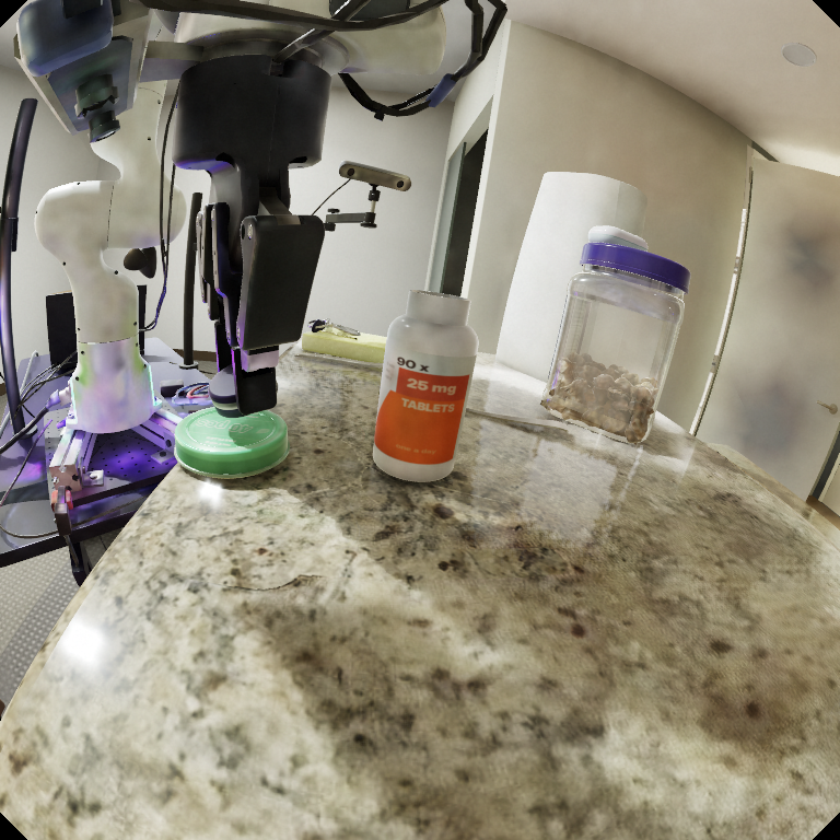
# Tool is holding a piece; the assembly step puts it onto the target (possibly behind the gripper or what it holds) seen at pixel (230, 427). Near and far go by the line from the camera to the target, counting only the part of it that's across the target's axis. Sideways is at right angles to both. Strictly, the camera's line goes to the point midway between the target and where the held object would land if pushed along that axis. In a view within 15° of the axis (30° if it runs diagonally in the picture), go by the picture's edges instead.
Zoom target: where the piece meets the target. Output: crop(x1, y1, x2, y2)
crop(80, 240, 370, 530)
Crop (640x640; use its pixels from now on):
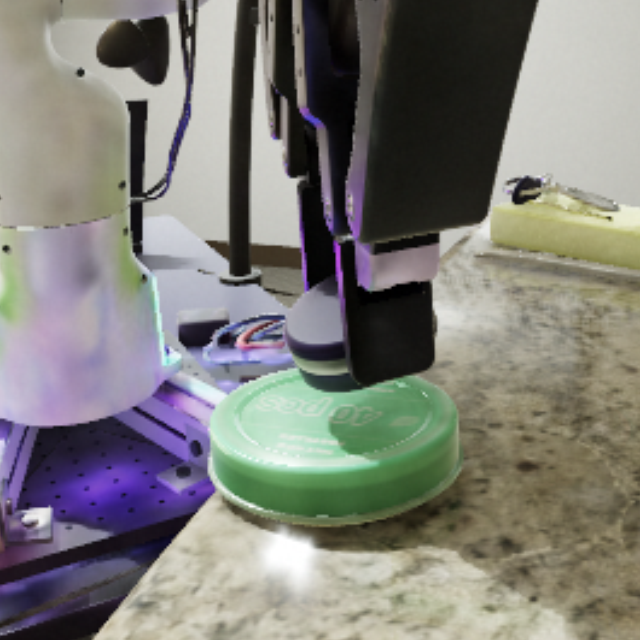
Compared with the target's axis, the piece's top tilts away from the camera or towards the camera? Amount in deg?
towards, 12°
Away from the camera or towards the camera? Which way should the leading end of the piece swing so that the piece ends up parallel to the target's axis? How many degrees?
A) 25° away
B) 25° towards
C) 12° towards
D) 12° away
C
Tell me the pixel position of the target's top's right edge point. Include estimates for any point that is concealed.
[458, 408]
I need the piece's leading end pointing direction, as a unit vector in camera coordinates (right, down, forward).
[0.08, 0.76, 0.64]
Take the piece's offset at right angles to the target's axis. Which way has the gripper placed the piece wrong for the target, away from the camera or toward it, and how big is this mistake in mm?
Away from the camera, 2.6 mm.
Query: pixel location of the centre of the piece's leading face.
[368, 345]
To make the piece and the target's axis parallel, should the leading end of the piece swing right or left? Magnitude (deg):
left, 19°
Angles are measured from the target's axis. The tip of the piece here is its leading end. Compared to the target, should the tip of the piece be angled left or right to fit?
Left.
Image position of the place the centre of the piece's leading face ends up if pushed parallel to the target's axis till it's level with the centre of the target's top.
[369, 407]
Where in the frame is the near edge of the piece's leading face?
[375, 386]
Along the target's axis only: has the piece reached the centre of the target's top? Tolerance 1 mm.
no
